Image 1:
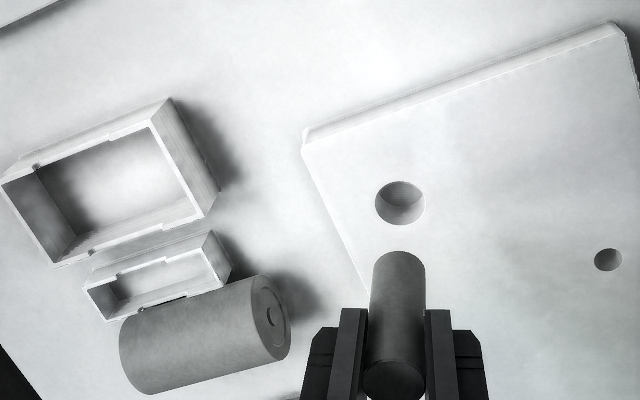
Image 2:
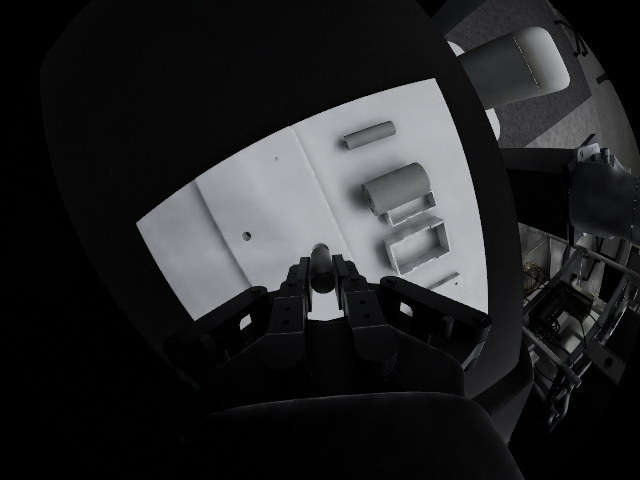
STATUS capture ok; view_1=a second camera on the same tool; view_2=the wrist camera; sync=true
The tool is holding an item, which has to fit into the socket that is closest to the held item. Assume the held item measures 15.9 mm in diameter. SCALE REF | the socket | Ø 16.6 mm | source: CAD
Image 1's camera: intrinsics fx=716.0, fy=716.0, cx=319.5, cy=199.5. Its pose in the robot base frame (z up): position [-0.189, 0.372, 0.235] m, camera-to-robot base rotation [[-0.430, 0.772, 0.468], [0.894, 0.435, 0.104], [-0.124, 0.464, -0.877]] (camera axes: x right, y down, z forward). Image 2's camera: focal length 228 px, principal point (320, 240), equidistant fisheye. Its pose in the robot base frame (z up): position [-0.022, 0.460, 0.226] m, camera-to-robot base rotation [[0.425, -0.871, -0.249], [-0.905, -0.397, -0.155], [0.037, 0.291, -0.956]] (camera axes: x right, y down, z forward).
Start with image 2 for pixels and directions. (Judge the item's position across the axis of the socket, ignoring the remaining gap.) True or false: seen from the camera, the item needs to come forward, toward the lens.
False

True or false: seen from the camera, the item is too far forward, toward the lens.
True

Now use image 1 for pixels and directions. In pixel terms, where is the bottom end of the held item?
(399, 272)

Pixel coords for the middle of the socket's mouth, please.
(400, 203)

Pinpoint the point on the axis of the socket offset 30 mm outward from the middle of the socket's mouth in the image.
(397, 250)

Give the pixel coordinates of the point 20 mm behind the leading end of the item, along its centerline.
(397, 312)

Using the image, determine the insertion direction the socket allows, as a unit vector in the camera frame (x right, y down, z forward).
[0.12, -0.46, 0.88]

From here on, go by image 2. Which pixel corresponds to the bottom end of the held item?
(320, 255)

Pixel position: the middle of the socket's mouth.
(320, 251)

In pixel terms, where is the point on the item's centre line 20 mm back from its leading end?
(321, 265)

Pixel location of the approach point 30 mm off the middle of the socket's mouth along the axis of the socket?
(321, 263)

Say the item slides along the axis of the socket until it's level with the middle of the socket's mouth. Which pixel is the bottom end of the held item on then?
(319, 244)

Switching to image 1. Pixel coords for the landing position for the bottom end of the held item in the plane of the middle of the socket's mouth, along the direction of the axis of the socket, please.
(401, 222)

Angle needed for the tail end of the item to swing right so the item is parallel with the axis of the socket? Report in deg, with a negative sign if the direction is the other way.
0
